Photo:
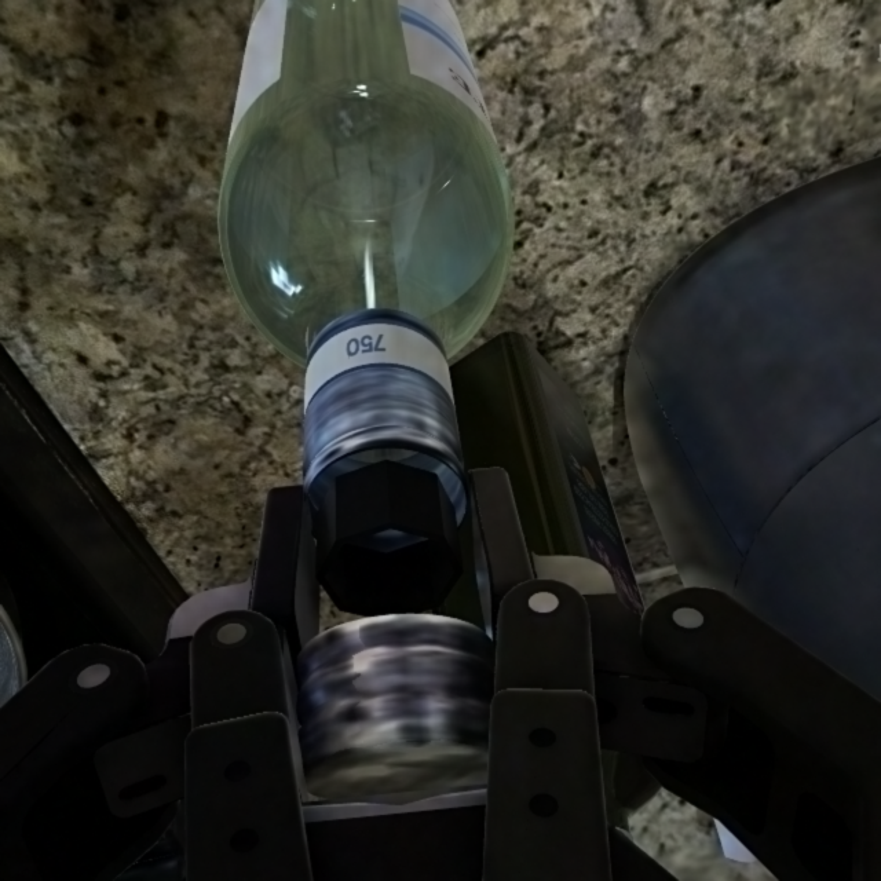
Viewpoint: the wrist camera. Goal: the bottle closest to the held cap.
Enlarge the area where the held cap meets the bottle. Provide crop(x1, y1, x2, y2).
crop(190, 440, 580, 830)
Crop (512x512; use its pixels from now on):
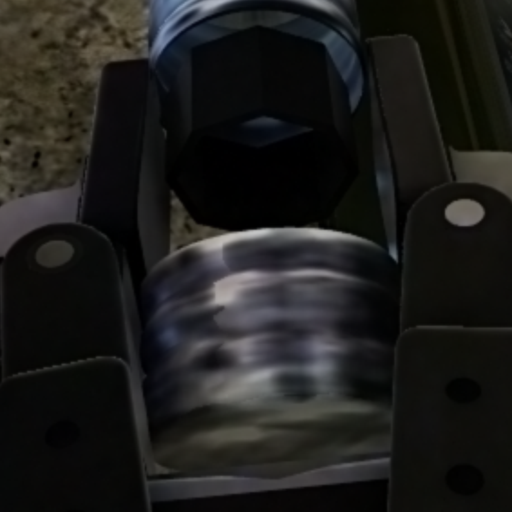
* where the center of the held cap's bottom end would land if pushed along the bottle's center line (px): (263, 162)
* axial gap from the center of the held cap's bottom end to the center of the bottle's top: 18 mm
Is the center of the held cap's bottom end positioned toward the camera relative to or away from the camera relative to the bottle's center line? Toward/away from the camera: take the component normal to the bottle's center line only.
toward
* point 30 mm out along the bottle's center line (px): (277, 385)
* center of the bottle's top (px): (263, 175)
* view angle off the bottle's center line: 48.4 degrees
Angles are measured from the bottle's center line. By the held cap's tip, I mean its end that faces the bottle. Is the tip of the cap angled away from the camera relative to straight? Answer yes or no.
no
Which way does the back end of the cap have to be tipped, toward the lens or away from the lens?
Toward the lens
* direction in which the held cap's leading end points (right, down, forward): [-0.08, -0.82, 0.56]
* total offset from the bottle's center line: 3 mm
